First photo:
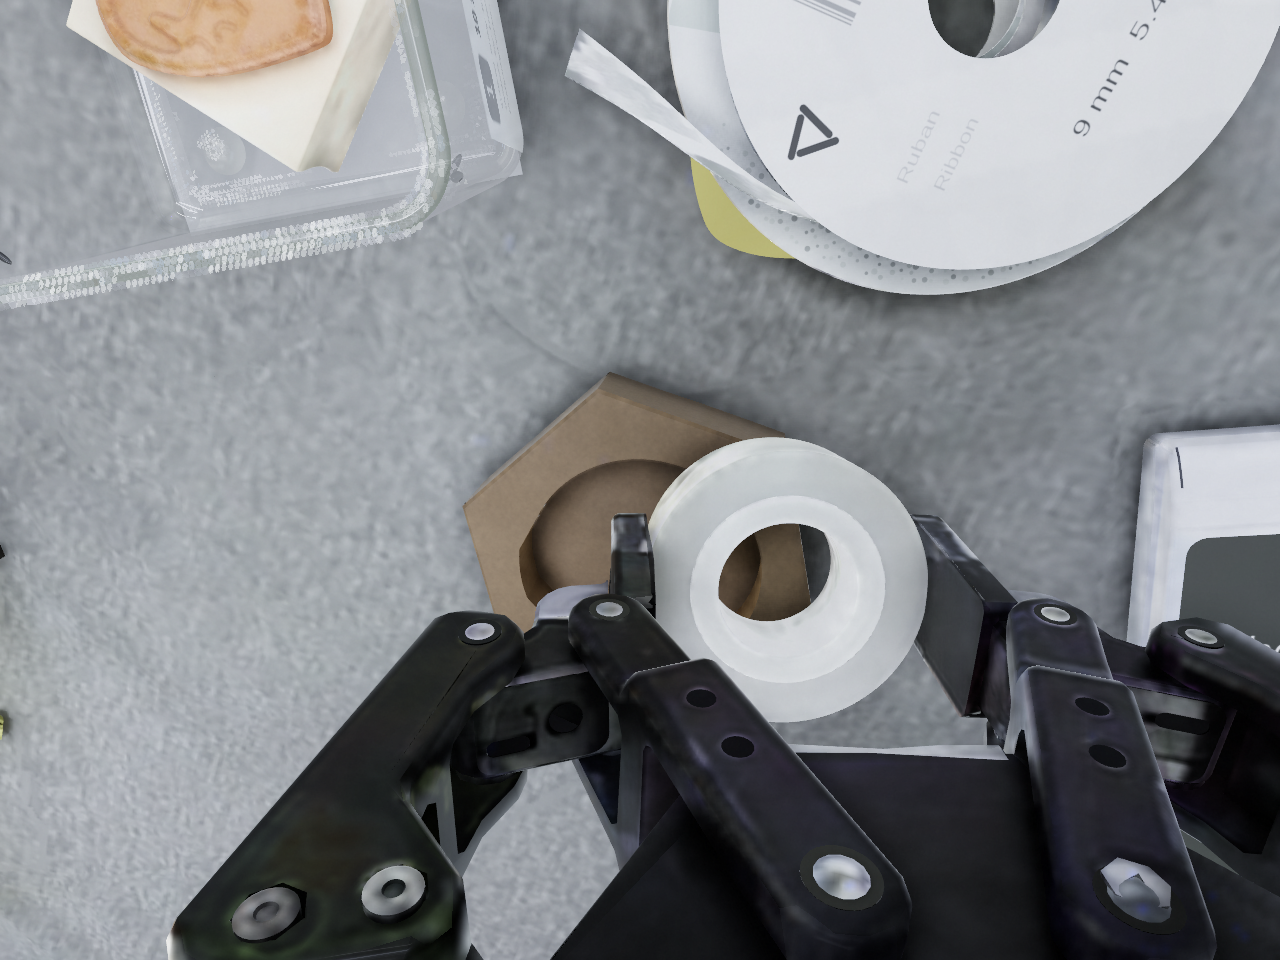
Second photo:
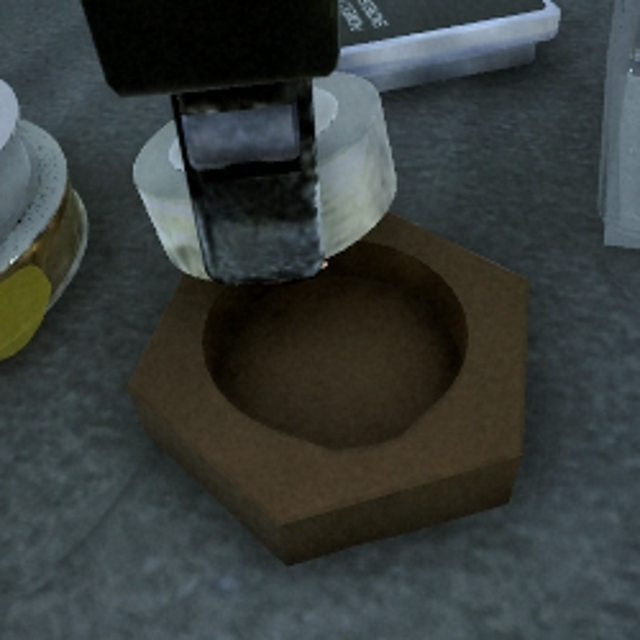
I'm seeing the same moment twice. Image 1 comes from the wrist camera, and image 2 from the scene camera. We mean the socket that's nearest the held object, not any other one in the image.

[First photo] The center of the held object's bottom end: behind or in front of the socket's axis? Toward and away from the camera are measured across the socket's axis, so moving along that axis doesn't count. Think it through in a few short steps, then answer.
The first photo: leading end at (763, 562), socket at (638, 569)
The second photo: leading end at (277, 210), socket at (332, 330)
Let g be the gap along the axis, d the offset away from the first photo's camera, and s the offset to the right in the first photo
s ≈ 27.0 mm
In the first photo it looks -8.7 mm out along the axis: 0.46 g + 0.88 d - 0.14 s = -8.7
In the second photo it looks 27.3 mm out along the axis: 0.66 g - 0.02 d + 0.75 s = 27.3
Solving: g = 10.3 mm, d = -11.0 mm
=> In front
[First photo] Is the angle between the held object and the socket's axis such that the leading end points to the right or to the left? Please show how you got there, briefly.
Leading end at (763, 562)
10 mm back along its center line: (772, 576)
If it were straight, that would be at (764, 584)
The difference has a component of 6.8 px to the right
At about 5.09 px/mm, that's 6.8 / 5.09 = 1.3 mm
Its back end leans asin(1.3 / 10) = 7° that way, so its leading end points to the left
=> Left
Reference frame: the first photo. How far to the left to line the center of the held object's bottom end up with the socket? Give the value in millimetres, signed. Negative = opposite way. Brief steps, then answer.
Leading end at (763, 562), socket at (638, 569)
Gap along the axis ≈ 10.5 mm
Pushed straight in, it lands at (762, 541)
Its miss has a component of 119.7 px to the right
Scale that way ≈ 4.44 px/mm
Offset = 119.7 / 4.44 = 27.0 mm
=> 27.0
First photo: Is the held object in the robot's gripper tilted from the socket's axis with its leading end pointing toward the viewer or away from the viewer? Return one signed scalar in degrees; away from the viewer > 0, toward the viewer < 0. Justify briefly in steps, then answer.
Leading end at (763, 562)
10 mm back along its center line: (772, 576)
If it were straight, that would be at (764, 584)
The difference has a component of 8.5 px toward the viewer
At about 4.52 px/mm, that's 8.5 / 4.52 = 1.9 mm
Its back end leans asin(1.9 / 10) = 11° that way, so its leading end points away from the viewer
=> 11
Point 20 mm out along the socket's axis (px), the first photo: (626, 612)
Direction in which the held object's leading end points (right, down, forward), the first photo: [-0.03, -0.18, 0.98]
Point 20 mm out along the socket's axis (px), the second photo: (328, 258)
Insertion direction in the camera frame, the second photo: [0.12, 0.69, 0.72]
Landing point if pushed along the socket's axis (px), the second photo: (281, 245)
